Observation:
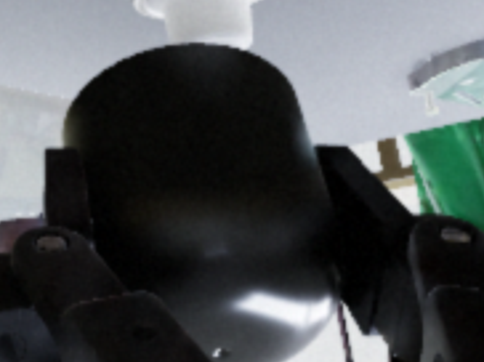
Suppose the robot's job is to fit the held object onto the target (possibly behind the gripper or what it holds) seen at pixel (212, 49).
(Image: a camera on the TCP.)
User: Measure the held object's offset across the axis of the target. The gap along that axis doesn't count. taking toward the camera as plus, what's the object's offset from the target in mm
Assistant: -3 mm
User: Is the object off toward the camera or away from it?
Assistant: away
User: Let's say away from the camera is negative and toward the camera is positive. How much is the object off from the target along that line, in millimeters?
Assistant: -3 mm
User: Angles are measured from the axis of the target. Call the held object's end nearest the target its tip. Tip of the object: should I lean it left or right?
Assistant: Right.
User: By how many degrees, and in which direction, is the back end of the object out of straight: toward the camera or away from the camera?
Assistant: 30°, toward the camera
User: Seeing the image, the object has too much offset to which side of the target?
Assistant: The left
